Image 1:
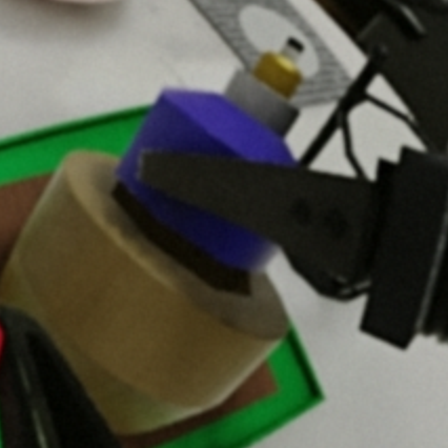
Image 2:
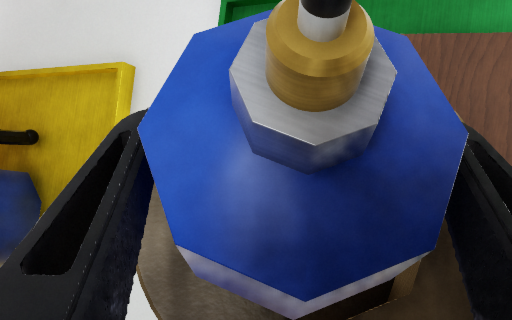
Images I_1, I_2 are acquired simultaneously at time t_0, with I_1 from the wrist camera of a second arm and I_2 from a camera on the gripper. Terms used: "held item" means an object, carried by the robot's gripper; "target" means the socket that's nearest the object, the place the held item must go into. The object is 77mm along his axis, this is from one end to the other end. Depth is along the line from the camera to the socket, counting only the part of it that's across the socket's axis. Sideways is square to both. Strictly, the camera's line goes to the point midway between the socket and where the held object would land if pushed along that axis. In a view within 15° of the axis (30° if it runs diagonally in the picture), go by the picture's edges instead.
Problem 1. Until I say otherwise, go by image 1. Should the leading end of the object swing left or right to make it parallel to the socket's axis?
left

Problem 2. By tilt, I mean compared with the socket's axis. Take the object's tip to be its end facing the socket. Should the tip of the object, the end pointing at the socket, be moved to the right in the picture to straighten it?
No

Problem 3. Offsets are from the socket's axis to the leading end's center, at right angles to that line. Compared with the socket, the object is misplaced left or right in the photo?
Left

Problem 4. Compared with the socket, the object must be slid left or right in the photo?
Right

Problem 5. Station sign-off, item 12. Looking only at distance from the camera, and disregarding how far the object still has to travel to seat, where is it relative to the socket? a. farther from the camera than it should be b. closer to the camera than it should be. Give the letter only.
b

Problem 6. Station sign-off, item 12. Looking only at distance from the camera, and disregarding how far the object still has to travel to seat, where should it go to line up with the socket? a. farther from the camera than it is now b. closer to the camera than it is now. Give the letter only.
a
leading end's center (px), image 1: (191,211)
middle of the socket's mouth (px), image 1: (185,233)
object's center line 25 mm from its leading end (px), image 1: (226,158)
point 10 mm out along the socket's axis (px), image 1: (199,214)
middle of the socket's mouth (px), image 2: (316,203)
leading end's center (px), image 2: (291,187)
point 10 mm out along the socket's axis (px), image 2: (320,192)
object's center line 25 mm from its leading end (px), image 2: (298,148)
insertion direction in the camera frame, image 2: [0.00, 0.37, 0.93]
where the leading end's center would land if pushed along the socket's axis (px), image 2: (289,198)
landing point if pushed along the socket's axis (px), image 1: (176,233)
